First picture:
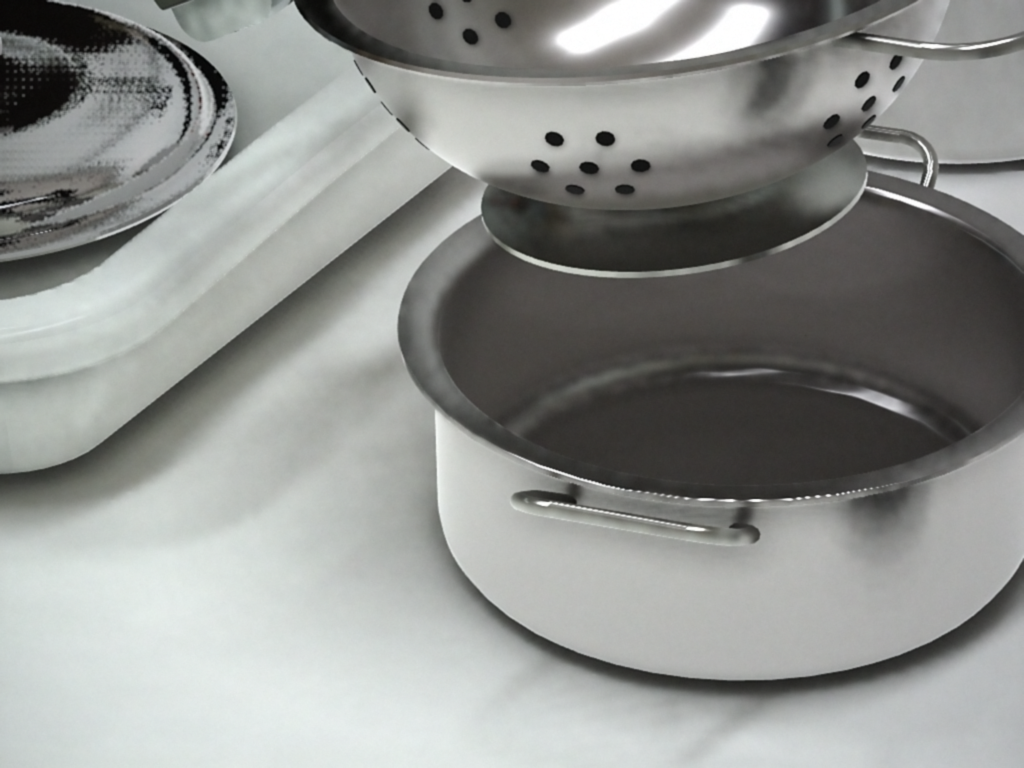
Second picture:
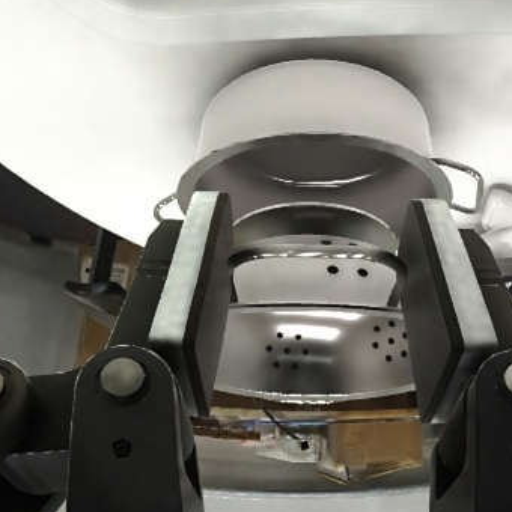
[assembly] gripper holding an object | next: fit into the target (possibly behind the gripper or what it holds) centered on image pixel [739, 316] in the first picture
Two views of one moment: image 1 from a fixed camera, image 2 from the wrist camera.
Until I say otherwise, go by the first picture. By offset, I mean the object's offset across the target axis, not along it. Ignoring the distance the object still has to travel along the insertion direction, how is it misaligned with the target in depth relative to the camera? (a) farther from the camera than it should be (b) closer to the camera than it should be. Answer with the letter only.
a
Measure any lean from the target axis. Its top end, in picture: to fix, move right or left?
right
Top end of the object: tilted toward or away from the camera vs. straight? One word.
away
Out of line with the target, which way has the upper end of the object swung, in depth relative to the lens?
Away from the lens
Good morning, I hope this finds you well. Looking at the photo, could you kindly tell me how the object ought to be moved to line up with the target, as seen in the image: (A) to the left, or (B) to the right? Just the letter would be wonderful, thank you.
B
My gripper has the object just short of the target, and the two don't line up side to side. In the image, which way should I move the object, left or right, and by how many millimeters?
Right, 9.7 mm
